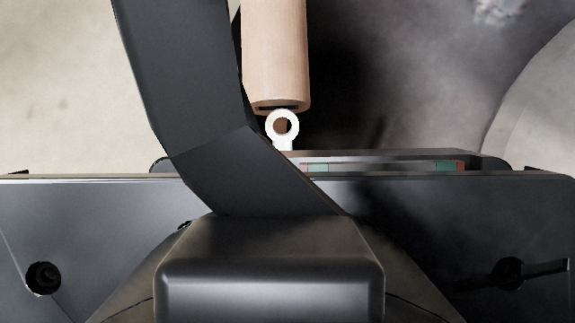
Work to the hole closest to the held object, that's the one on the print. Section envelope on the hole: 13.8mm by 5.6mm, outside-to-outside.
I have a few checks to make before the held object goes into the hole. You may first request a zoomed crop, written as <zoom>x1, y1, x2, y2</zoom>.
<zoom>240, 80, 340, 180</zoom>
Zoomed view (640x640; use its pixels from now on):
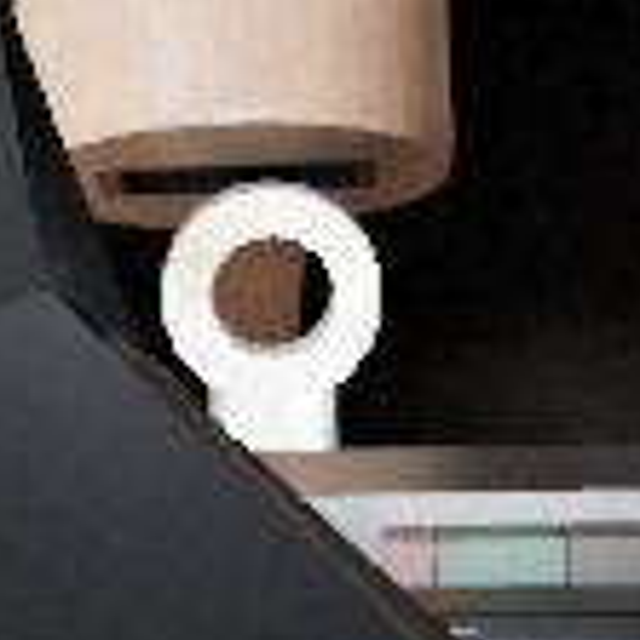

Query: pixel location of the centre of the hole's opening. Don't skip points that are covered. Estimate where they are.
x=237, y=179

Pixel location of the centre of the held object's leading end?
x=269, y=184

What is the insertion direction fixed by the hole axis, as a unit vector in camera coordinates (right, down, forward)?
[-0.04, -0.99, 0.13]

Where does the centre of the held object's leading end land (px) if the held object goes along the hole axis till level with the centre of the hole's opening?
x=268, y=155

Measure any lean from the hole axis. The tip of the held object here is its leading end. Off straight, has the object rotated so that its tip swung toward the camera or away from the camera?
Toward the camera

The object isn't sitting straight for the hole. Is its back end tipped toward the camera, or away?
Away

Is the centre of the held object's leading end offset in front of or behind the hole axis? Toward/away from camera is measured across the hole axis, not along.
In front

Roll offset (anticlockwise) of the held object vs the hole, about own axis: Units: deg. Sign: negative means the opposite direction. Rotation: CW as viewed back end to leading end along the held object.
-2
